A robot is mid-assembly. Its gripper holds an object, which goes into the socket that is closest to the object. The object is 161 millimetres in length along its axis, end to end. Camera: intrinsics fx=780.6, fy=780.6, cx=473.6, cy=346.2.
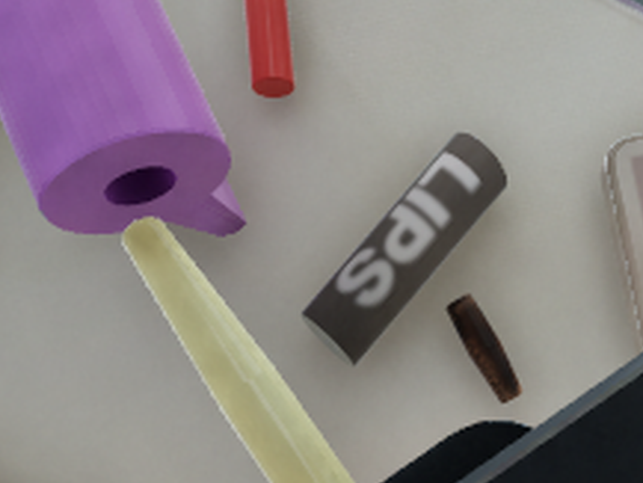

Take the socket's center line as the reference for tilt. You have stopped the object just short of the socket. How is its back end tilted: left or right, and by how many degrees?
Right, 10.4°
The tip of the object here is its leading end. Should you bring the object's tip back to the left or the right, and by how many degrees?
The right, 10.4°
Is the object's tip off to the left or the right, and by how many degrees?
The left, 10.4°
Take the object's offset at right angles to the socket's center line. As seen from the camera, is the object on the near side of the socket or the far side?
near
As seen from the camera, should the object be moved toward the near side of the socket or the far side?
far
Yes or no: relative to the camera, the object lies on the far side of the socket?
No
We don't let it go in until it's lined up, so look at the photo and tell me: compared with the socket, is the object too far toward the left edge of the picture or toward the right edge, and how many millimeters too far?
Toward the left edge, 3.0 mm
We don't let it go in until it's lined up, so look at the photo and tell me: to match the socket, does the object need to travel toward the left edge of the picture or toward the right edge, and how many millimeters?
Toward the right edge, 3.0 mm
